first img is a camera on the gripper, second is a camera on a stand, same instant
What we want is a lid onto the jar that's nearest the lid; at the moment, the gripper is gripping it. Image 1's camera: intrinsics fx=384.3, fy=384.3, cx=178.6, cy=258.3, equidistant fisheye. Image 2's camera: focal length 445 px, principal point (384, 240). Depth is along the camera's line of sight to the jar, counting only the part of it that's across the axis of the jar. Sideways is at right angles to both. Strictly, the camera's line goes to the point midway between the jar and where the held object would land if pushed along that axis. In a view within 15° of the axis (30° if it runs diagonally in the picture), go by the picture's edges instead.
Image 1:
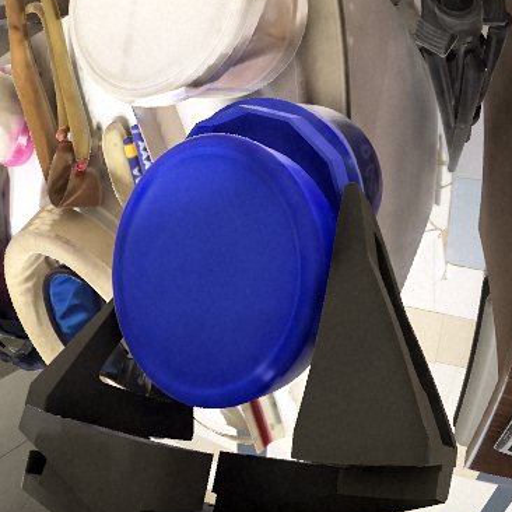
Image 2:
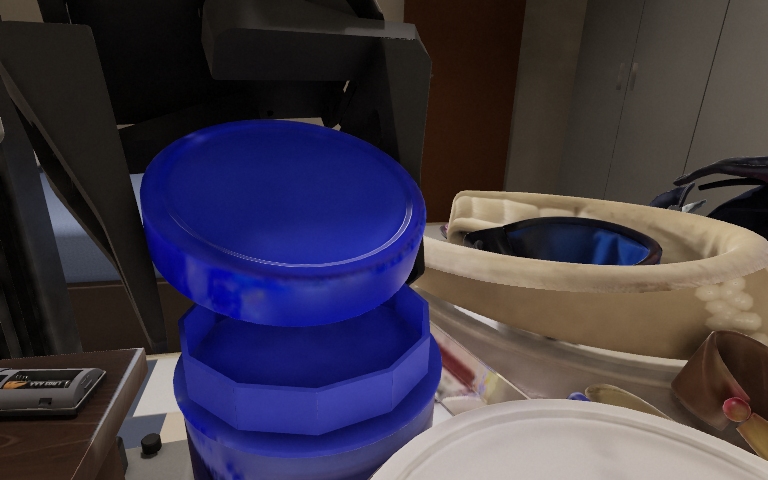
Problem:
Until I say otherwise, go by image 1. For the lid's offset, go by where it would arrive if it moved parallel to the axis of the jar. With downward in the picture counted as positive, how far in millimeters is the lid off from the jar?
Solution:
+13.6 mm
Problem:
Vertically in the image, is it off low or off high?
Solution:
Low
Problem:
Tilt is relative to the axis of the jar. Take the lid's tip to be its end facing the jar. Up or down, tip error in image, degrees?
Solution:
Down 20°
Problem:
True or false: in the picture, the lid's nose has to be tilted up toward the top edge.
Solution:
True
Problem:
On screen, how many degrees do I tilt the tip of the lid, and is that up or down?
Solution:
20°, up
